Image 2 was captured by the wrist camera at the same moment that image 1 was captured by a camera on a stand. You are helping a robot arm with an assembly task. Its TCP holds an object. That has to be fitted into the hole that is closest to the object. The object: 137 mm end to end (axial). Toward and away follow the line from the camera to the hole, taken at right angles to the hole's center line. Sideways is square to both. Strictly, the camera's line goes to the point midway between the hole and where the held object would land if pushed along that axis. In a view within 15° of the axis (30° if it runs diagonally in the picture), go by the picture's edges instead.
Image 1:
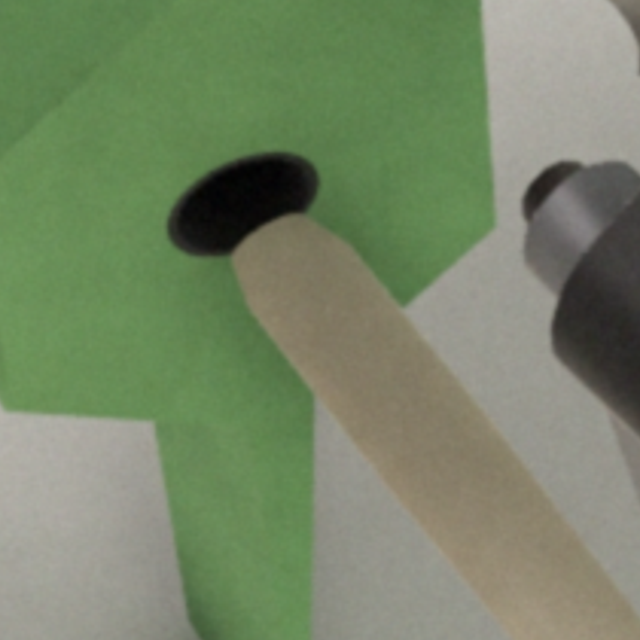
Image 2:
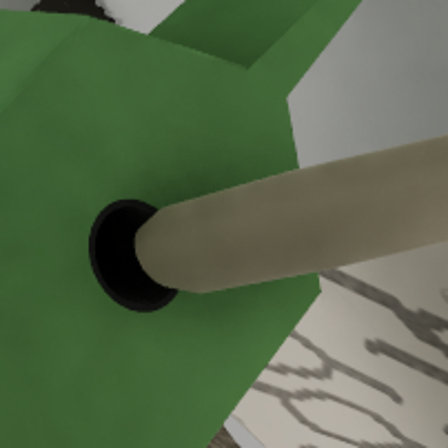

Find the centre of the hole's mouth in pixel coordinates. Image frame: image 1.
(243, 204)
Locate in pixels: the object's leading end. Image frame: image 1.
(263, 231)
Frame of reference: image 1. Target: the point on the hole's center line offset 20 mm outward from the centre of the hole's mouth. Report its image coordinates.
(336, 333)
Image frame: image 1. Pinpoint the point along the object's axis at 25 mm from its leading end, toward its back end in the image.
(417, 425)
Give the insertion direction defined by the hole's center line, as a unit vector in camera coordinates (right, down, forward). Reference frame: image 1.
[-0.40, -0.60, 0.69]
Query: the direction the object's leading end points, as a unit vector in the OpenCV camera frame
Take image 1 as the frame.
[-0.54, -0.71, 0.45]
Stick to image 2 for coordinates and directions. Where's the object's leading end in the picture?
(156, 256)
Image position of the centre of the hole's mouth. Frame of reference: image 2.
(137, 255)
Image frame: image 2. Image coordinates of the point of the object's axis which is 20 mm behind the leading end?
(264, 230)
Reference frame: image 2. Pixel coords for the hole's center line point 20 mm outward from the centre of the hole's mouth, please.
(233, 284)
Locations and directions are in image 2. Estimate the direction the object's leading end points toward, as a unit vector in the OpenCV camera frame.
[-0.73, 0.26, 0.63]
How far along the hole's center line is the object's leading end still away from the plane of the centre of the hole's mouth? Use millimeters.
4 mm
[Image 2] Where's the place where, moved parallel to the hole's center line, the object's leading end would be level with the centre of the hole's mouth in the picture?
(139, 251)
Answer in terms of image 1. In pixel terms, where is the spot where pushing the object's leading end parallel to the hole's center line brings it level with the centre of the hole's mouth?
(246, 207)
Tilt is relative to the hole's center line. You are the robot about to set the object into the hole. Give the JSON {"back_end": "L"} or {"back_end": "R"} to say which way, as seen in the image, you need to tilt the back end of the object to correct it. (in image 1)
{"back_end": "L"}
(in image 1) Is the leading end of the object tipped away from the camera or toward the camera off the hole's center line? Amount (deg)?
17° toward
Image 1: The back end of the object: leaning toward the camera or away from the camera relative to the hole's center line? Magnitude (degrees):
17° away
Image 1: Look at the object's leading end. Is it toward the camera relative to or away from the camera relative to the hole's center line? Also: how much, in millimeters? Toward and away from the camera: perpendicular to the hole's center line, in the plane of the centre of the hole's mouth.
0 mm
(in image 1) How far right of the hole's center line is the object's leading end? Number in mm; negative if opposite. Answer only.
0
